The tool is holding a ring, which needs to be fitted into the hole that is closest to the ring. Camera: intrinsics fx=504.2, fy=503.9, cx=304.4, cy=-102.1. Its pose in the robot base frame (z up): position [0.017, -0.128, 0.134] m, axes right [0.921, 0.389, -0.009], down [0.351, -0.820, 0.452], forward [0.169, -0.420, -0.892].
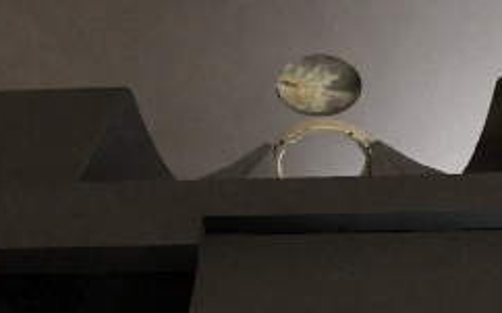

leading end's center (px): (322, 158)
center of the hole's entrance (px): (318, 87)
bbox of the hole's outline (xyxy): [275, 54, 361, 117]
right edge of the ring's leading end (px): (373, 157)
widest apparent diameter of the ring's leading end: 102 px
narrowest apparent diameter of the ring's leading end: 77 px
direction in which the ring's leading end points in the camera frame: [0.01, -0.35, 0.94]

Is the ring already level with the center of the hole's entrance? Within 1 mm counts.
no
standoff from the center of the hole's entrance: 29.4 mm
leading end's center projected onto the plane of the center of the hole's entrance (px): (320, 81)

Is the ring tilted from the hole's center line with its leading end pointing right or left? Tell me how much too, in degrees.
0°

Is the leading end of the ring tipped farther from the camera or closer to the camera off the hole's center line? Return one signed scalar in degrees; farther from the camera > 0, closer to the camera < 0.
6

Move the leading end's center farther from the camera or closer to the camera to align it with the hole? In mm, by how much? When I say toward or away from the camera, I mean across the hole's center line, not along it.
2.7 mm farther

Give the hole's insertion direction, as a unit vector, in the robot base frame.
[0.00, 0.00, -1.00]

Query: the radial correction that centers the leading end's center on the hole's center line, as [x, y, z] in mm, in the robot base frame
[0.4, -2.8, 0.0]
